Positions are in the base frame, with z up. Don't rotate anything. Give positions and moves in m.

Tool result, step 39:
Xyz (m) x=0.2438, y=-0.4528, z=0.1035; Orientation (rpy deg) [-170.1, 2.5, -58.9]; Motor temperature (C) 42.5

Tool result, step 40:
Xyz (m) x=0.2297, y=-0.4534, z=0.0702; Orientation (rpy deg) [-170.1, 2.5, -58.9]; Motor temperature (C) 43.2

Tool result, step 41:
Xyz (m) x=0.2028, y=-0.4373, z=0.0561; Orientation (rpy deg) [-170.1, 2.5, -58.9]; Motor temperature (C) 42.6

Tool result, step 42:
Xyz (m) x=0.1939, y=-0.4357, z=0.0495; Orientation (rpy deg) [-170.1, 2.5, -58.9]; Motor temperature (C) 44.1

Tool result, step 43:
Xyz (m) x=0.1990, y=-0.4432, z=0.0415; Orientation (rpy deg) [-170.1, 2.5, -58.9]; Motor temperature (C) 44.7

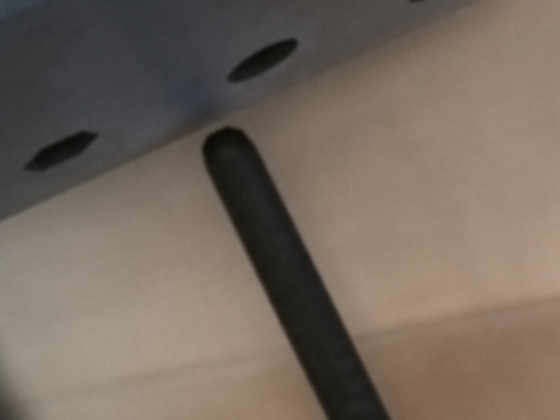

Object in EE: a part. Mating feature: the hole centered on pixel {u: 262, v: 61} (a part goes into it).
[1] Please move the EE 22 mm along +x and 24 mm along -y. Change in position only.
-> x=0.0220, y=-0.0240, z=0.0000
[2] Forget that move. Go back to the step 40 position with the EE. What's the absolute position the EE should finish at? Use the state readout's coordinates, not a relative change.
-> x=0.2297, y=-0.4534, z=0.0702
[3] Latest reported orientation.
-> [-170.1, 2.5, -58.9]
